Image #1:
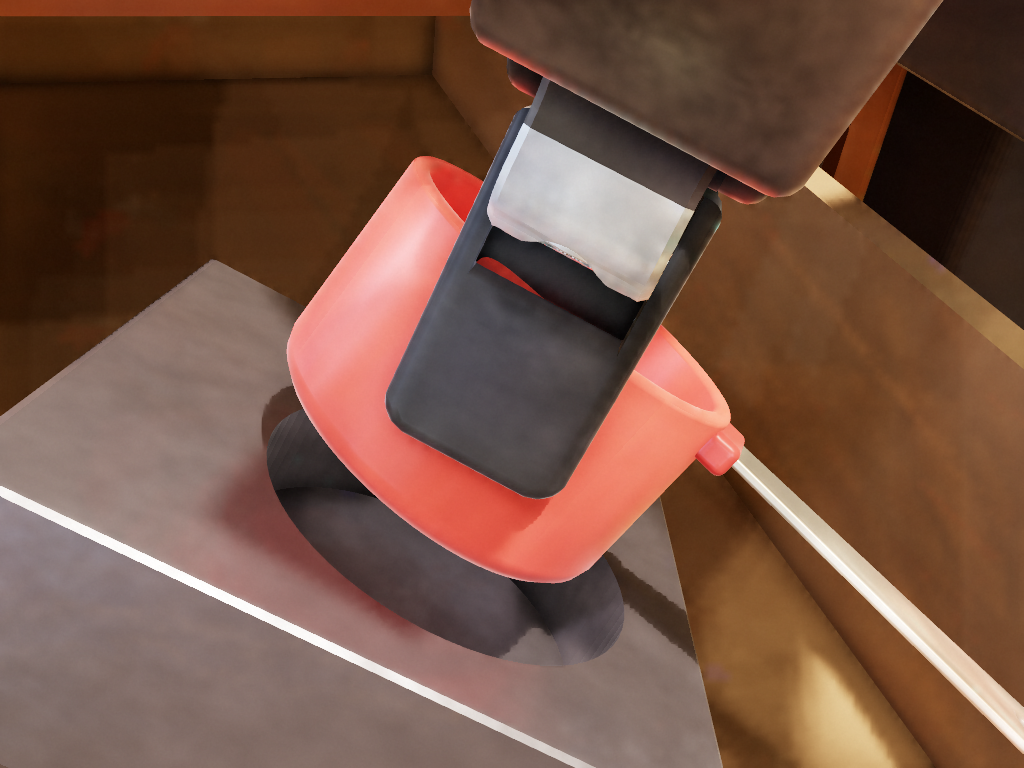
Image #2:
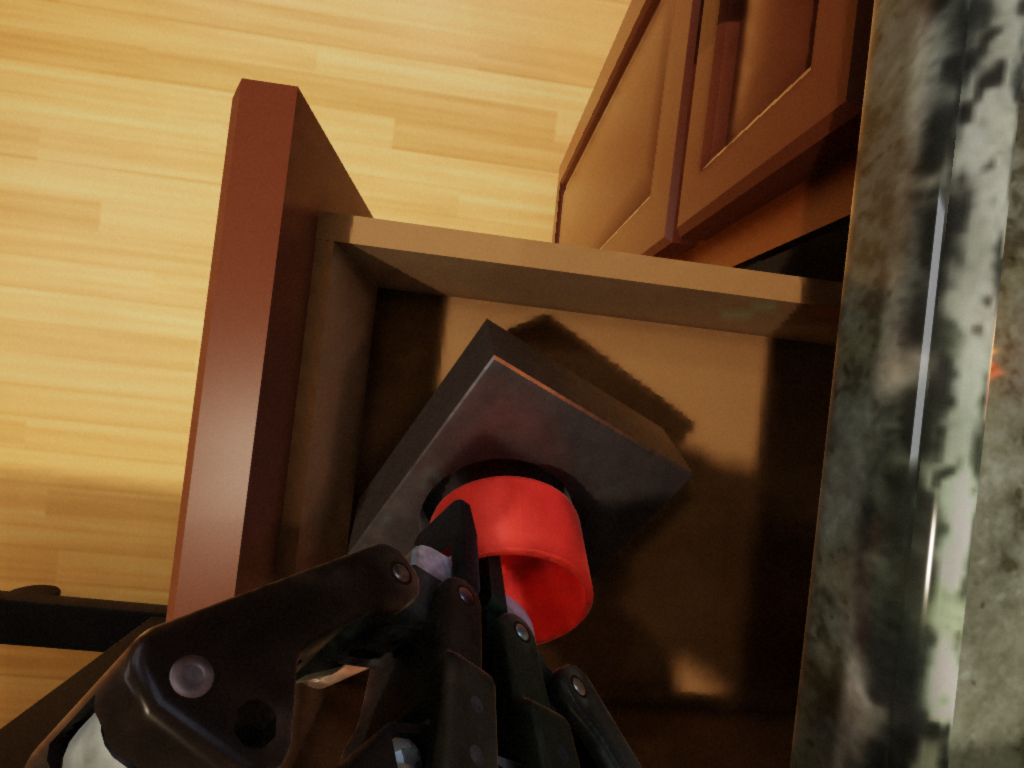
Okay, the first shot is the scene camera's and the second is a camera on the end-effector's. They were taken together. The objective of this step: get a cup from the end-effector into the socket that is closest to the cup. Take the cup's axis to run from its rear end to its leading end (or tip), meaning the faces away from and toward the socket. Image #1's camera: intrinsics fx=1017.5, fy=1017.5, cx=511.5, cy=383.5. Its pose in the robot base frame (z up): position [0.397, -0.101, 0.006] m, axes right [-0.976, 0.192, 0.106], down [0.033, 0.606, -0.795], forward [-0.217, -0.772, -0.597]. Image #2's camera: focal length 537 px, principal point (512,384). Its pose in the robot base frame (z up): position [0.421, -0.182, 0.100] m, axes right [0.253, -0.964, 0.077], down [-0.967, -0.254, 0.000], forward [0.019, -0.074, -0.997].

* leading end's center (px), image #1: (435,454)
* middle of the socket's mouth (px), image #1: (453,519)
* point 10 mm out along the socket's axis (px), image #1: (486,465)
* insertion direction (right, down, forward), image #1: [-0.48, 0.82, 0.32]
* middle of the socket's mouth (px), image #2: (497,522)
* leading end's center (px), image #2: (504,523)
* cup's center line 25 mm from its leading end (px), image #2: (506,587)
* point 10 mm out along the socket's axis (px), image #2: (499,541)
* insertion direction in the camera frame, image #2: [-0.11, -0.45, 0.88]
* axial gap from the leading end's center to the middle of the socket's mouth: 9.2 mm
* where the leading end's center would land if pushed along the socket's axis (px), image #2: (502,505)
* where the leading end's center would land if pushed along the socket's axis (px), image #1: (405,506)
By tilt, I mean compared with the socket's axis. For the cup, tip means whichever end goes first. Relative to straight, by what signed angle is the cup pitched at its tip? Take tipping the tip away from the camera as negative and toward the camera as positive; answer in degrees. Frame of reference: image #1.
+2.9°
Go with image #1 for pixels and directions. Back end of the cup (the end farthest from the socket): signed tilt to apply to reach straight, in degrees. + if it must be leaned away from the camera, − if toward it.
-2.9°
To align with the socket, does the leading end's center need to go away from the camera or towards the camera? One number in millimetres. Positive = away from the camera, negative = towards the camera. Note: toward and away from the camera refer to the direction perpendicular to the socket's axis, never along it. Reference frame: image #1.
+3.9
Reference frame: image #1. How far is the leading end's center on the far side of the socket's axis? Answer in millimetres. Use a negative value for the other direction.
-3.9
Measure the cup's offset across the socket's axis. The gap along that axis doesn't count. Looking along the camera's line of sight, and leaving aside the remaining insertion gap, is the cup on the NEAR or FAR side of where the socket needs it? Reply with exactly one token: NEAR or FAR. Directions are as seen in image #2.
NEAR
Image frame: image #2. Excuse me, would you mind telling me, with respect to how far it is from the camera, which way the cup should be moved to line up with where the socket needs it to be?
Farther from the camera
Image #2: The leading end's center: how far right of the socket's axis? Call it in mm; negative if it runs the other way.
+2.6
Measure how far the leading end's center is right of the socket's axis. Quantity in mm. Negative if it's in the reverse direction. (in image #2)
+2.6
